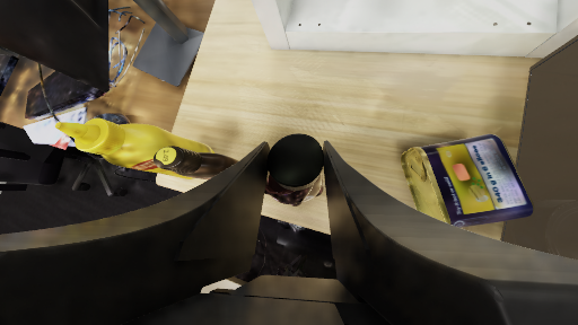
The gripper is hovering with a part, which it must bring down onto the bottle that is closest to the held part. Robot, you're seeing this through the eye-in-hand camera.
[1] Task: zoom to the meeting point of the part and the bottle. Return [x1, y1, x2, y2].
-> [260, 110, 390, 240]
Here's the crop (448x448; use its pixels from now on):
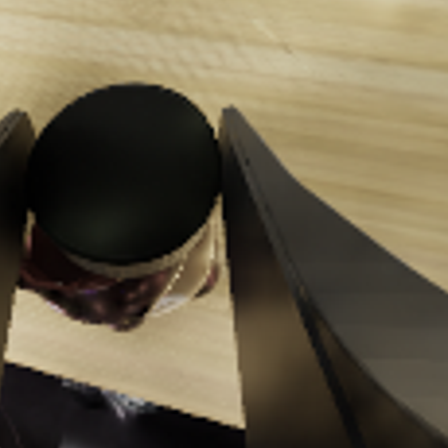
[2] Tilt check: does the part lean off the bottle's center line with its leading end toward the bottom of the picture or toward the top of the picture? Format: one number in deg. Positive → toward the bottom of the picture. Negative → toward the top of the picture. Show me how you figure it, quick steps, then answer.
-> Leading end at (126, 189)
20 mm back along its center line: (119, 165)
If it were straight, that would be at (106, 170)
The difference has a component of 4.7 px toward the top of the picture
At about 5.19 px/mm, that's 4.7 / 5.19 = 0.9 mm
Its back end leans asin(0.9 / 20) = 3° that way, so its leading end points toward the bottom of the picture
Final answer: 3
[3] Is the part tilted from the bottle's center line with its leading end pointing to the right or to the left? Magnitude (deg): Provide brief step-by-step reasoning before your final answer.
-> Leading end at (126, 189)
20 mm back along its center line: (119, 165)
If it were straight, that would be at (106, 170)
The difference has a component of 13.3 px to the right
At about 5.25 px/mm, that's 13.3 / 5.25 = 2.5 mm
Its back end leans asin(2.5 / 20) = 7° that way, so its leading end points to the left
Final answer: left, 7°
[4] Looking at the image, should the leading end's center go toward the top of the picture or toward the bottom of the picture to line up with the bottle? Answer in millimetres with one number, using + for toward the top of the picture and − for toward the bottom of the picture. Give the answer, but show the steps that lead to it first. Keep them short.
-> Leading end at (126, 189), bottle at (61, 219)
Gap along the axis ≈ 11.5 mm
Pushed straight on, it lands at (135, 198)
Its miss has a component of 18.9 px toward the top of the picture
Scale that way ≈ 4.16 px/mm
Offset = 18.9 / 4.16 = 4.5 mm
Final answer: -4.5
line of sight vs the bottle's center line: 18°
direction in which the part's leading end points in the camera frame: [0.10, 0.24, 0.97]
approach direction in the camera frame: [0.23, 0.19, 0.95]
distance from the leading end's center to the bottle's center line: 18.5 mm
